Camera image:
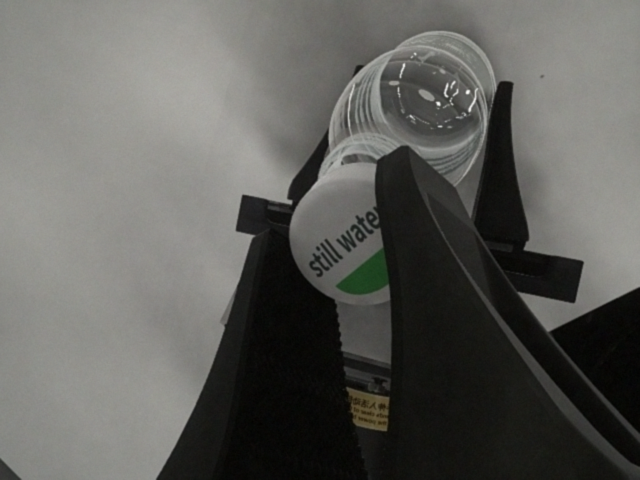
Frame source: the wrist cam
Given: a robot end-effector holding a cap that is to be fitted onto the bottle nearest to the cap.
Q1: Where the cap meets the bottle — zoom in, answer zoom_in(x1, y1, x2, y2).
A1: zoom_in(230, 80, 490, 340)
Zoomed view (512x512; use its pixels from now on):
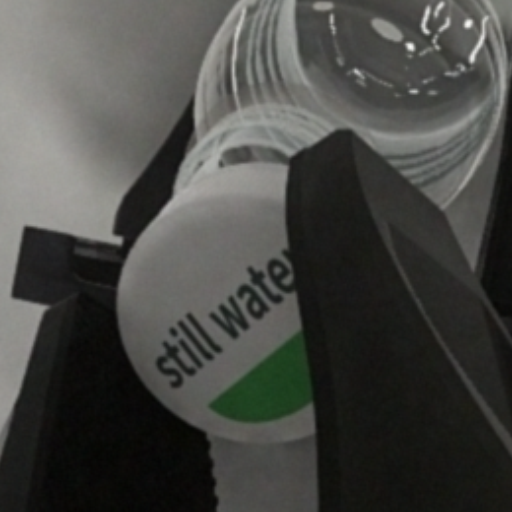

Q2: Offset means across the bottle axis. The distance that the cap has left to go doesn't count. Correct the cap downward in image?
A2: Yes

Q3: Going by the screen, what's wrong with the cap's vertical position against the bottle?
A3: It's high

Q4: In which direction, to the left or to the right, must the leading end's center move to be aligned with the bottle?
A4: Left

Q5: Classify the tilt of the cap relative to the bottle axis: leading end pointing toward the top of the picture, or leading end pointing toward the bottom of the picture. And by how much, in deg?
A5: Up, 1 degree
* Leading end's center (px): (267, 286)
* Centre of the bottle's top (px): (253, 221)
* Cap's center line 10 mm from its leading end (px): (246, 321)
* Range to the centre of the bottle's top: 16.0 cm
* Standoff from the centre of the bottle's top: 25.2 mm
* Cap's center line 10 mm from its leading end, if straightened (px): (246, 320)
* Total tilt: 1 degree
